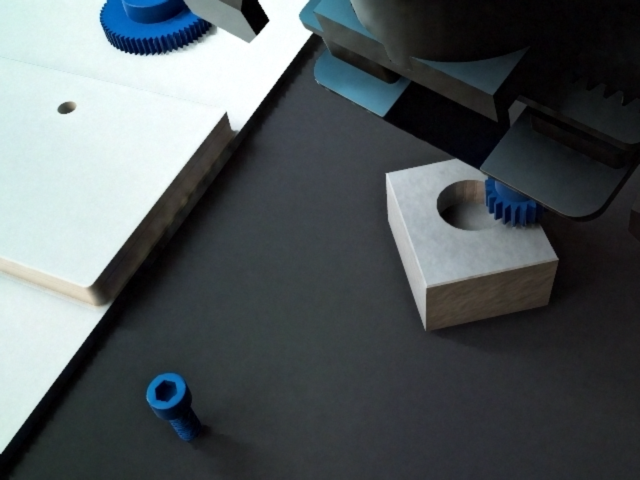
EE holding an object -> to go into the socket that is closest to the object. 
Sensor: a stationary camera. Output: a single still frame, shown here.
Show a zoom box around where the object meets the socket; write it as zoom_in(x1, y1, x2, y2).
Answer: zoom_in(340, 50, 640, 350)
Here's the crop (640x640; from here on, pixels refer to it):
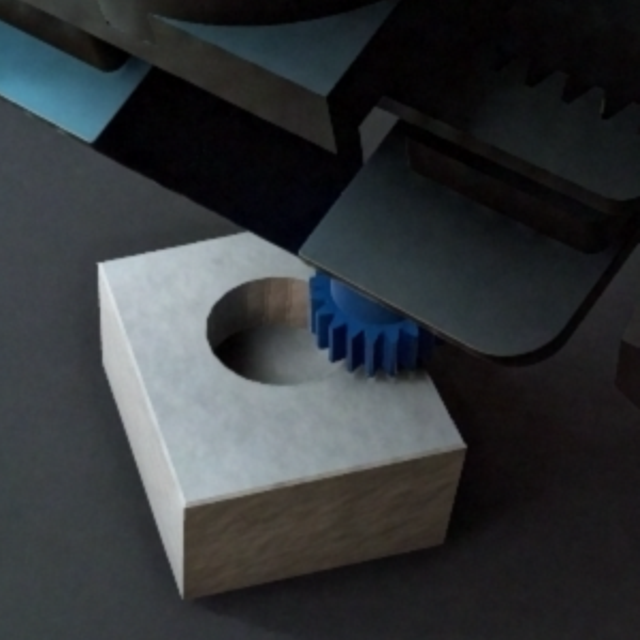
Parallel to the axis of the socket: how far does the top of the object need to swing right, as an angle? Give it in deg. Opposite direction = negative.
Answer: 4
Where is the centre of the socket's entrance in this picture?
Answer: (280, 329)
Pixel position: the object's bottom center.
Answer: (379, 320)
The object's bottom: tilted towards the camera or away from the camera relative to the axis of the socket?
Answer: Away
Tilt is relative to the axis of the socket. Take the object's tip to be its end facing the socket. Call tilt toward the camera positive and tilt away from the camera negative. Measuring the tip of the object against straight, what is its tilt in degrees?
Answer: -9°
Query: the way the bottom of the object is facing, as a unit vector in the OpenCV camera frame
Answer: [0.22, 0.51, 0.83]
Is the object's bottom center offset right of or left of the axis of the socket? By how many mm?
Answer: Right, 15.9 mm
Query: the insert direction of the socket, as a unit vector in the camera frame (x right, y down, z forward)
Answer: [0.11, 0.63, 0.77]
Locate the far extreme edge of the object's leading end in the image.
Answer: (384, 265)
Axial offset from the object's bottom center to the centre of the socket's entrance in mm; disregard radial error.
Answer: 3.6 mm
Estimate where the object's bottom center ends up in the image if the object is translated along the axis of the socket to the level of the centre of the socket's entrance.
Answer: (376, 334)
